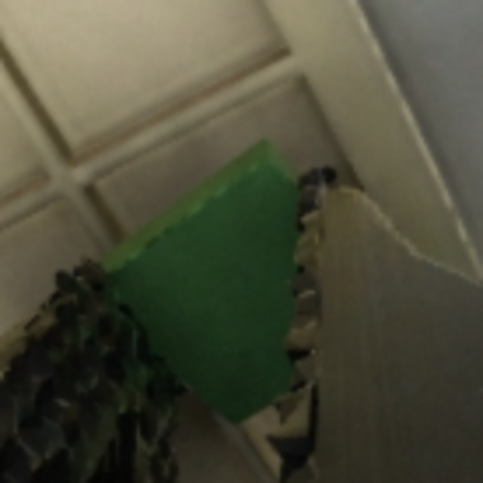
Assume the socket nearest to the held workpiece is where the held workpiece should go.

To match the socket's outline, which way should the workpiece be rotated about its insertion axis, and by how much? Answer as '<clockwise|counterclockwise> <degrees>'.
clockwise 12
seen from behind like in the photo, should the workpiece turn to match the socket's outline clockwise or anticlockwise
clockwise
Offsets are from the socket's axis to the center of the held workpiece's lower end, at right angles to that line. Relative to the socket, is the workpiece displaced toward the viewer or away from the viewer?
Away from the viewer
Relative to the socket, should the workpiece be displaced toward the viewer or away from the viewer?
Toward the viewer
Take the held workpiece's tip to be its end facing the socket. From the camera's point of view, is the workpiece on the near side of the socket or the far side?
The far side.
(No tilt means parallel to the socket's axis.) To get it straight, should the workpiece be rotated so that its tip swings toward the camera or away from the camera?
Away from the camera
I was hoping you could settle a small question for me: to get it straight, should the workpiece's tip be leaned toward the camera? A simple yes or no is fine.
No
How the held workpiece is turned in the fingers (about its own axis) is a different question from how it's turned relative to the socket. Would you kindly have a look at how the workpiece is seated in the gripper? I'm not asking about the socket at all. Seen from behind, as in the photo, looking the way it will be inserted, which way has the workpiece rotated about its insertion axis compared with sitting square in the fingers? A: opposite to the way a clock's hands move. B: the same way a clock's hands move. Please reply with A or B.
A
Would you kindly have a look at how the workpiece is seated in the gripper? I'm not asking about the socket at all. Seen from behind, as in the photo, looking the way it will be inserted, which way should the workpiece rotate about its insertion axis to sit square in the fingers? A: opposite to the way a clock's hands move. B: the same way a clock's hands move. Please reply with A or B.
B
